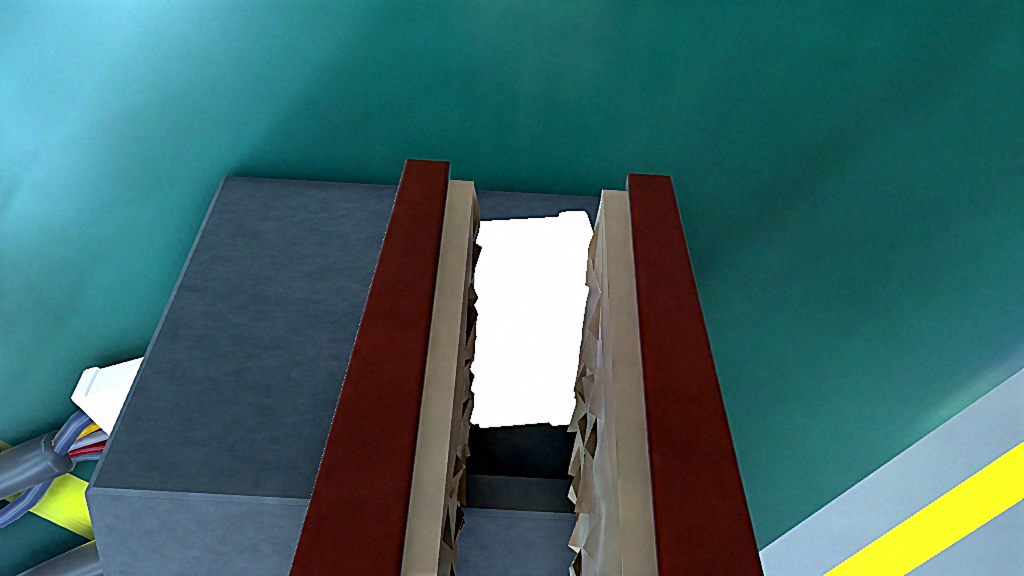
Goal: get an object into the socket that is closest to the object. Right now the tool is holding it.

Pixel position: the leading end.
(518, 409)

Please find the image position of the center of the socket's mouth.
(511, 445)

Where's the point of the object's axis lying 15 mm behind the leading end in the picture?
(530, 283)

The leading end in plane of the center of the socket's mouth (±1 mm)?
yes

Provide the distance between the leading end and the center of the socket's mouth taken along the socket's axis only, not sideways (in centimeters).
0.03 cm

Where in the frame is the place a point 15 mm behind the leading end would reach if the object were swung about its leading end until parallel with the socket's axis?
(528, 274)

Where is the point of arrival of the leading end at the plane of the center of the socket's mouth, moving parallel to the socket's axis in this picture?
(518, 412)

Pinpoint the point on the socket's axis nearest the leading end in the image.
(511, 442)

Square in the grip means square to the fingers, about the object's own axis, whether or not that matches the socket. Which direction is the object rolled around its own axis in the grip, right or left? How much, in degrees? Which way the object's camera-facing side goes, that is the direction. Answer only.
right, 11°

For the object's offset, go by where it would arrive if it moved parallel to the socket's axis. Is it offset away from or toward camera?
Away

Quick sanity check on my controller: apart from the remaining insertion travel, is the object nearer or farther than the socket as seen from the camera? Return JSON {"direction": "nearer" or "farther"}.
{"direction": "farther"}

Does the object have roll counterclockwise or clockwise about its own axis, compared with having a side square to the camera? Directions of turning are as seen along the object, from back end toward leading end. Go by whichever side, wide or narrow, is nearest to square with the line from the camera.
counterclockwise

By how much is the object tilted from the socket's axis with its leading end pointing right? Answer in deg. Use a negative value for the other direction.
-1

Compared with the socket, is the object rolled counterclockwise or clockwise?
counterclockwise

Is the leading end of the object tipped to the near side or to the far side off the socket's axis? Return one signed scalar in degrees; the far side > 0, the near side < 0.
+4

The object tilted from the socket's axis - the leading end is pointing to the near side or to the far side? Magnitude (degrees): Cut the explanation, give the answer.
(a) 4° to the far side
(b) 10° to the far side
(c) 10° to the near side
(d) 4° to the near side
a
